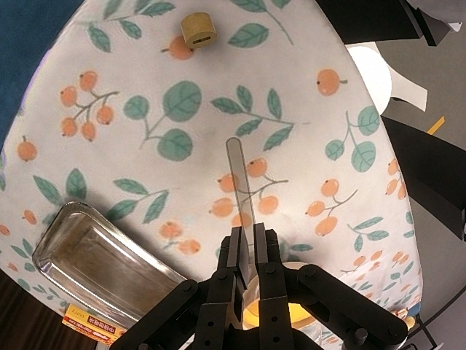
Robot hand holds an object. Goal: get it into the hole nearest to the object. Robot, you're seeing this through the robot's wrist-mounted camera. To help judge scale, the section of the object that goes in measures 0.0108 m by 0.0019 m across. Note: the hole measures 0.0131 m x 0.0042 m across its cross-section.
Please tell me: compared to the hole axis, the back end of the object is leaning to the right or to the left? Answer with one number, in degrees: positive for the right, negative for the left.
-6

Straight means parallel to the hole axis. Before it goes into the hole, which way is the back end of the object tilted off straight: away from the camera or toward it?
The back end is tilted 7° toward the camera.

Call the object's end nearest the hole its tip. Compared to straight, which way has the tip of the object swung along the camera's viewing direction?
Away from the camera

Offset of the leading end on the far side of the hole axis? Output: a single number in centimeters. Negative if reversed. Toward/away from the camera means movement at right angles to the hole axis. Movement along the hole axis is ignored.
0.7

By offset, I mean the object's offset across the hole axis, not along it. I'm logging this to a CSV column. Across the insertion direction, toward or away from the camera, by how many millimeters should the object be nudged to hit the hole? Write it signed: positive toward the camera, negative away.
7

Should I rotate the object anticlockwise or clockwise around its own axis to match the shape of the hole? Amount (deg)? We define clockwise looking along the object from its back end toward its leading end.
Unclear from this view: probably between 6 degrees clockwise and 24 degrees anticlockwise. I'd look again from closer, or from another side.

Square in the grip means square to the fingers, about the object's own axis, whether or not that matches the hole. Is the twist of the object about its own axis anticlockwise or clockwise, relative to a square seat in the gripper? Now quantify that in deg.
Can't tell exactly from this view: somewhere between 35 degrees clockwise and 6 degrees clockwise. A closer look or another angle would help.

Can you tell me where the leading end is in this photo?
(232, 137)

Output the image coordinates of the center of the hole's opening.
(201, 40)

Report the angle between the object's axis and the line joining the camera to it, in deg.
78

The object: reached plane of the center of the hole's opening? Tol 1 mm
No

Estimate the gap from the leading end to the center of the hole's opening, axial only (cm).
7.2

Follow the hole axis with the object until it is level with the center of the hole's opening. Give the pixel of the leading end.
(203, 44)

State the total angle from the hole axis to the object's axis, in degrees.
9
